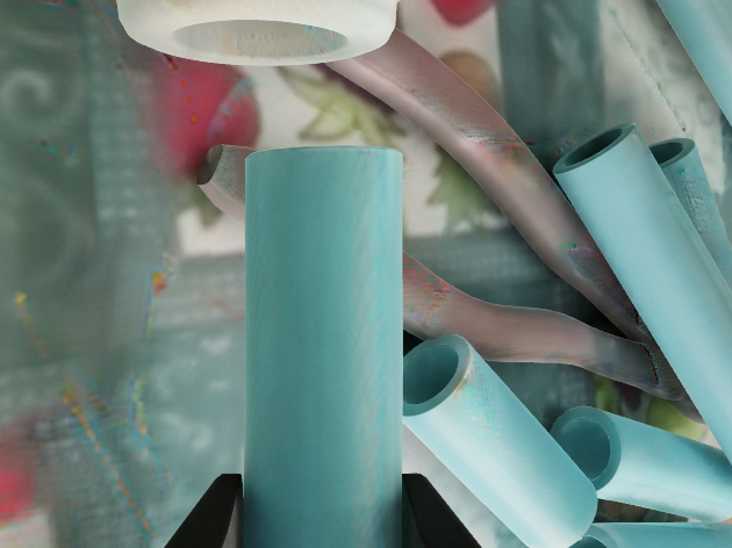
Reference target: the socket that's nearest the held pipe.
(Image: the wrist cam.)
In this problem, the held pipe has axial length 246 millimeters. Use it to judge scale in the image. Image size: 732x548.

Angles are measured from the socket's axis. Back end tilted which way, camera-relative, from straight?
Toward the camera.

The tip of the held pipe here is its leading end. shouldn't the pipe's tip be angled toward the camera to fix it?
yes

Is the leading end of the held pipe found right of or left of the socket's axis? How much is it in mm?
Right, 8.4 mm

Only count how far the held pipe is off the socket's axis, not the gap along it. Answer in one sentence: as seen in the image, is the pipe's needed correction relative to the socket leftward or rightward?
Its needed correction is leftward.

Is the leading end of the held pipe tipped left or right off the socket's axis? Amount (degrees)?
0°

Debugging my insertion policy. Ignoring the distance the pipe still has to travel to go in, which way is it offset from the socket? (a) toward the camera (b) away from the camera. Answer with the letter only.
b
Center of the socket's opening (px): [260, 41]
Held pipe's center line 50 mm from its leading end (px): [322, 524]
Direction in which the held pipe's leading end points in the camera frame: [0.00, -1.00, 0.00]
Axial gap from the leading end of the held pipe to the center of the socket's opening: 13.9 mm
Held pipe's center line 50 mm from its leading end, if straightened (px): [324, 516]
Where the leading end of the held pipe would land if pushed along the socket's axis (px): [323, 45]
